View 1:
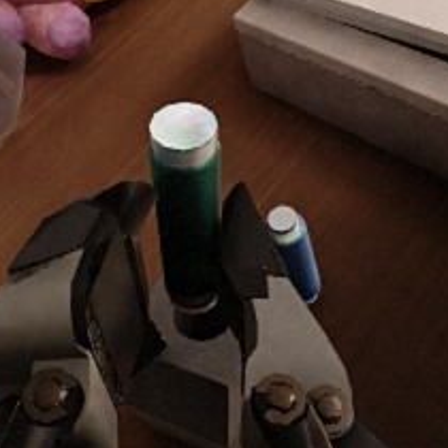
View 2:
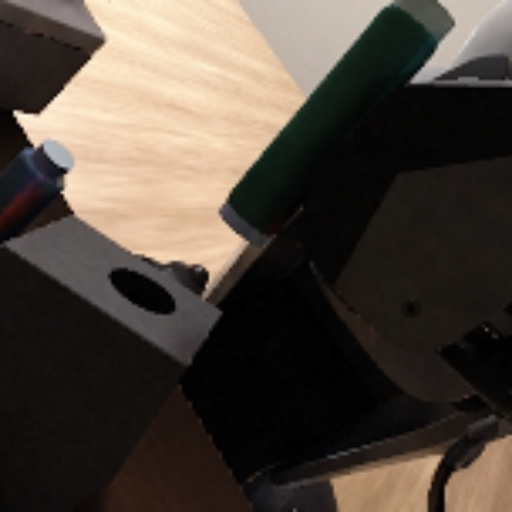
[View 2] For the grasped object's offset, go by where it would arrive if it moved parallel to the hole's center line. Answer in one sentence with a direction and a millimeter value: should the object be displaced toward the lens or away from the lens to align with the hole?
It should be displaced 2.7 mm toward the lens.

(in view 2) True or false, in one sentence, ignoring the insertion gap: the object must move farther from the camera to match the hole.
False, it must not move farther from the camera.

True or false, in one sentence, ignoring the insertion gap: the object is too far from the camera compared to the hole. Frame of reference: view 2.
True, it is too far from the camera.

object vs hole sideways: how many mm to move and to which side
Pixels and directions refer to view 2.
12.5 mm, left

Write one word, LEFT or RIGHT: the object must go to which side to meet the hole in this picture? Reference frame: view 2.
LEFT

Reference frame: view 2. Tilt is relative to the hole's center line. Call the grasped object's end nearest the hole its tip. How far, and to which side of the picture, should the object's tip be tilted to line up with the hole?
8° to the right

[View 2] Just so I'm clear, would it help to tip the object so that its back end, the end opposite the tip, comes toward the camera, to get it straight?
Yes

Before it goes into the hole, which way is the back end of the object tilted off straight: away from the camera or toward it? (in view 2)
The back end is tilted 3° away from the camera.
